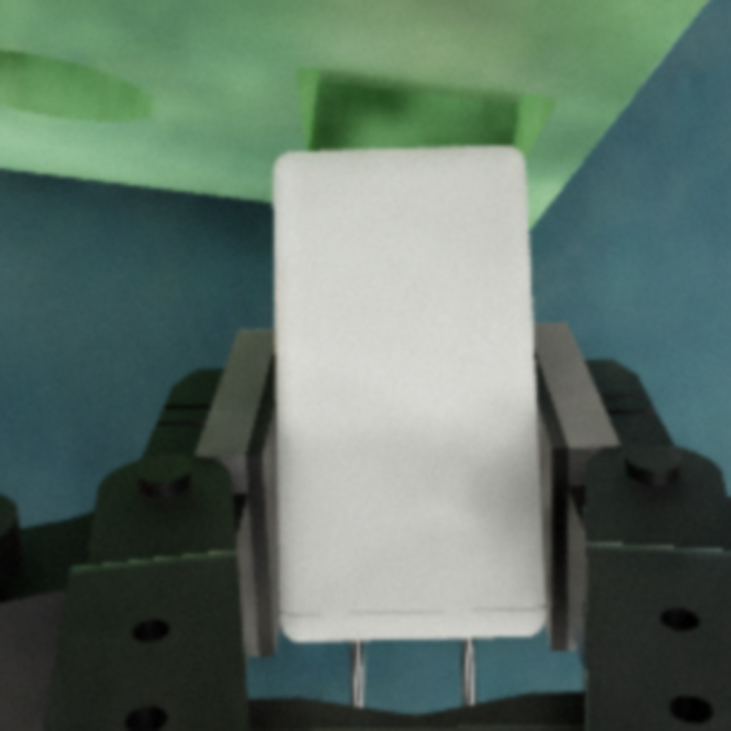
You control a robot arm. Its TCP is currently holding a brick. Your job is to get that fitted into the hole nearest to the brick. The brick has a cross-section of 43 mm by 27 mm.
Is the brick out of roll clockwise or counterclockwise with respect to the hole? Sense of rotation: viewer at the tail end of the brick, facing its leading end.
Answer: counterclockwise

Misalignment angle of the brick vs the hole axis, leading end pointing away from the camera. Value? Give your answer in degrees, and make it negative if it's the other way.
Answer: -4.3

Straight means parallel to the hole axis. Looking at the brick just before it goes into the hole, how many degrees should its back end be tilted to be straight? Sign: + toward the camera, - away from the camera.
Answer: +4.3°

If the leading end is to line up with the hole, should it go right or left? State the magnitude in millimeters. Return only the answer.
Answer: 2 mm right

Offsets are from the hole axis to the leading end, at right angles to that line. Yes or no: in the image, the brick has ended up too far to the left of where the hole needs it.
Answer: Yes
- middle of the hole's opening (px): (416, 134)
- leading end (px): (397, 176)
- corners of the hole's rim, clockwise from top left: (294, 64), (559, 97), (507, 187), (307, 162)
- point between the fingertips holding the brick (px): (405, 420)
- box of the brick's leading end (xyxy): [272, 141, 525, 202]
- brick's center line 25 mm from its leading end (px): (404, 383)
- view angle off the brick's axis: 81.2 degrees
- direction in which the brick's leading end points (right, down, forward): [-0.03, -0.99, 0.15]
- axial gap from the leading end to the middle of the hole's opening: 6 mm
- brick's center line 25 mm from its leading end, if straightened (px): (372, 381)
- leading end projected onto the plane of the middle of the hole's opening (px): (403, 129)
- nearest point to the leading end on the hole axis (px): (410, 181)
